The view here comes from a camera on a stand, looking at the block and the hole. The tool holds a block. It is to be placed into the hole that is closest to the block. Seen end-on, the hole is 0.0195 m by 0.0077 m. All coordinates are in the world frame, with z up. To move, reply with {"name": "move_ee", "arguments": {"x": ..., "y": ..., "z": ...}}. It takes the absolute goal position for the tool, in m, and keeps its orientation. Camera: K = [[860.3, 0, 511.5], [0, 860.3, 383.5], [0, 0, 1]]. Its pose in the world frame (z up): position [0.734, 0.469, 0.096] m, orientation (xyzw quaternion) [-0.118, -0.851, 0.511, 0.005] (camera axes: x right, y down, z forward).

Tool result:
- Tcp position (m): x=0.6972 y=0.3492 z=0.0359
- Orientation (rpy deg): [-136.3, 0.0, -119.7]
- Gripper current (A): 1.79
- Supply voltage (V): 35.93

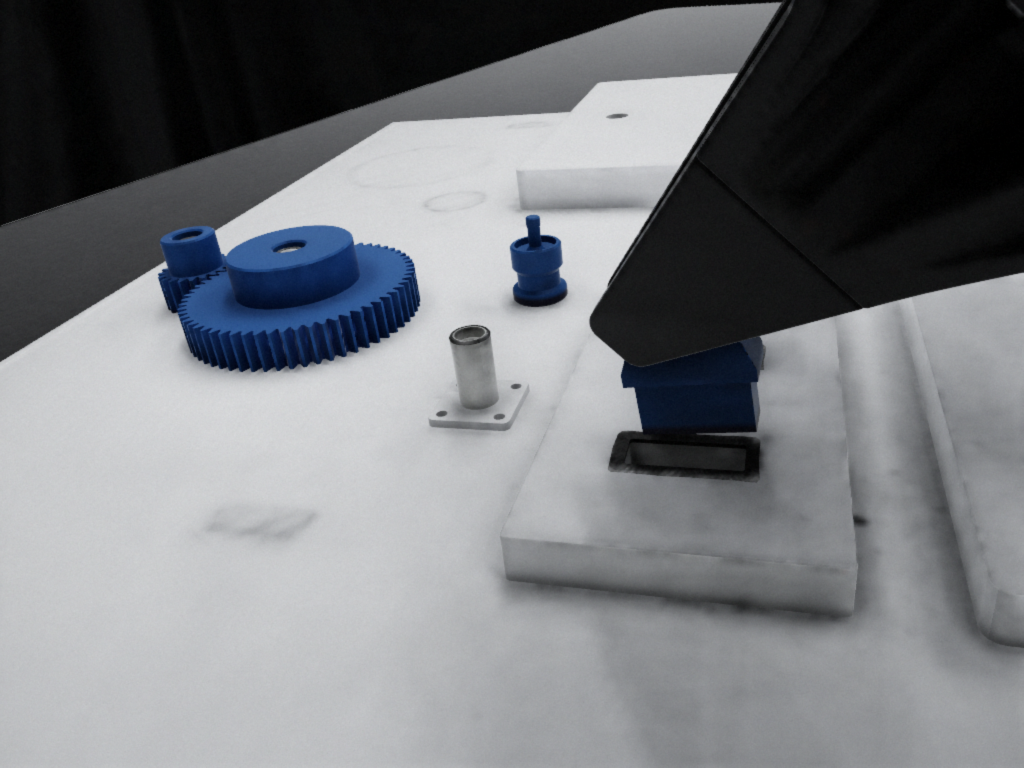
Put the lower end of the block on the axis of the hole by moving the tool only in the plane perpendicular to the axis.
{"name": "move_ee", "arguments": {"x": 0.7009, "y": 0.3512, "z": 0.0359}}
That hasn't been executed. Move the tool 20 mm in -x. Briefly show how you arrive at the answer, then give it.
Now at x=0.6972 y=0.3492 z=0.0359
Move by x=-0.0200 y=0.0000 z=0.0000
x: 0.6972 - 0.0200 = 0.6772
y: 0.3492 + 0.0000 = 0.3492
z: 0.0359 + 0.0000 = 0.0359
Answer: {"name": "move_ee", "arguments": {"x": 0.6772, "y": 0.3492, "z": 0.0359}}
